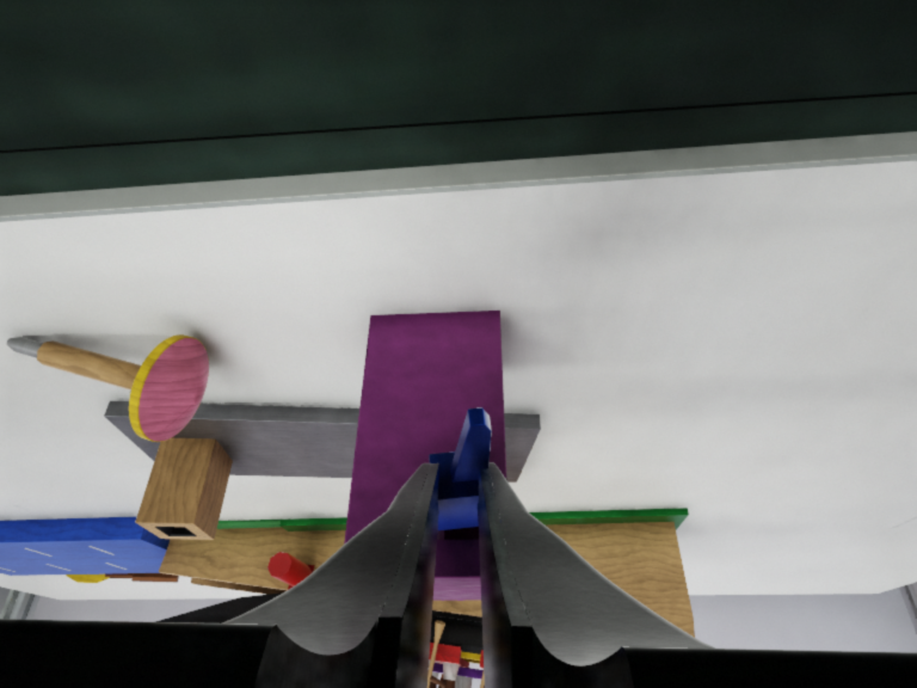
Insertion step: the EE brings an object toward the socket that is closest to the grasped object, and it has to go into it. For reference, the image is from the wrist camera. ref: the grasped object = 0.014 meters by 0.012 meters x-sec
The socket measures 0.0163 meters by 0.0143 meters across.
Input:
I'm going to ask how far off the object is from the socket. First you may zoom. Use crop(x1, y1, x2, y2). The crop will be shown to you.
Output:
crop(390, 430, 530, 570)
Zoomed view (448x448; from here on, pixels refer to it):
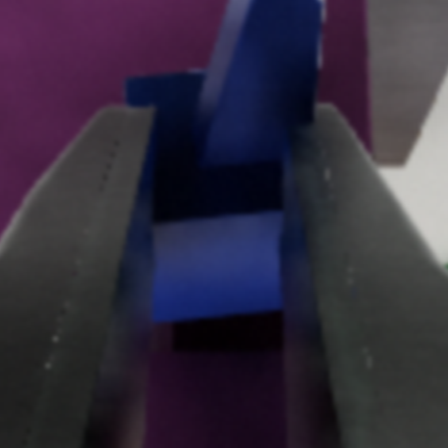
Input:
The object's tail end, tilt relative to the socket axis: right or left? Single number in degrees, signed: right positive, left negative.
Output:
+3.6
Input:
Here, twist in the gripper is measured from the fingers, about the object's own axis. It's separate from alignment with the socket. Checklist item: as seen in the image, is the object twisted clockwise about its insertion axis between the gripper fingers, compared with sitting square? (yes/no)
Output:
No
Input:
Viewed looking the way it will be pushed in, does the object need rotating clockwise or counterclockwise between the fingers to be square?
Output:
clockwise
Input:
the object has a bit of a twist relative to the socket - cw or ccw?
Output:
ccw
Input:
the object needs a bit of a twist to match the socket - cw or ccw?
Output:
cw
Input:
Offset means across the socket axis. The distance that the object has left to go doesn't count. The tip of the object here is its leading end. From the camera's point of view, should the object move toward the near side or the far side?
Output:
Toward the near side.
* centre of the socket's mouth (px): (228, 268)
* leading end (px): (223, 247)
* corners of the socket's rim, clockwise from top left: (140, 190), (318, 187), (322, 350), (134, 352)
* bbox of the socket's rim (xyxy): [134, 187, 322, 352]
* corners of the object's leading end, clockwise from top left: (140, 190), (293, 175), (310, 307), (151, 324)
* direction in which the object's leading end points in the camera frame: [0.02, 0.55, 0.83]
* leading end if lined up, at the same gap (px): (228, 265)
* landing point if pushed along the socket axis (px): (224, 250)
